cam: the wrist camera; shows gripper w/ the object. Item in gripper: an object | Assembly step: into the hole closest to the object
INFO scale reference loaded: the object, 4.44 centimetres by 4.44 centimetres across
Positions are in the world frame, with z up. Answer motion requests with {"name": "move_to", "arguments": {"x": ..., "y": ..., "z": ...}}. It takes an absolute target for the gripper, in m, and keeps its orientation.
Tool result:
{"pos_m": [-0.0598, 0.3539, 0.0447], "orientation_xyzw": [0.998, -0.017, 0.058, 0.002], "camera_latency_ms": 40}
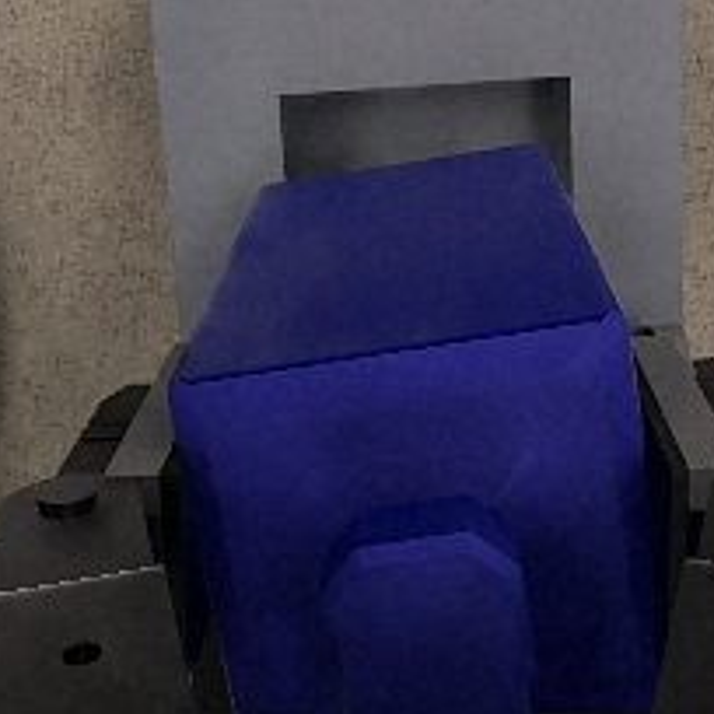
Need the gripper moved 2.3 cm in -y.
{"name": "move_to", "arguments": {"x": -0.0598, "y": 0.3309, "z": 0.0447}}
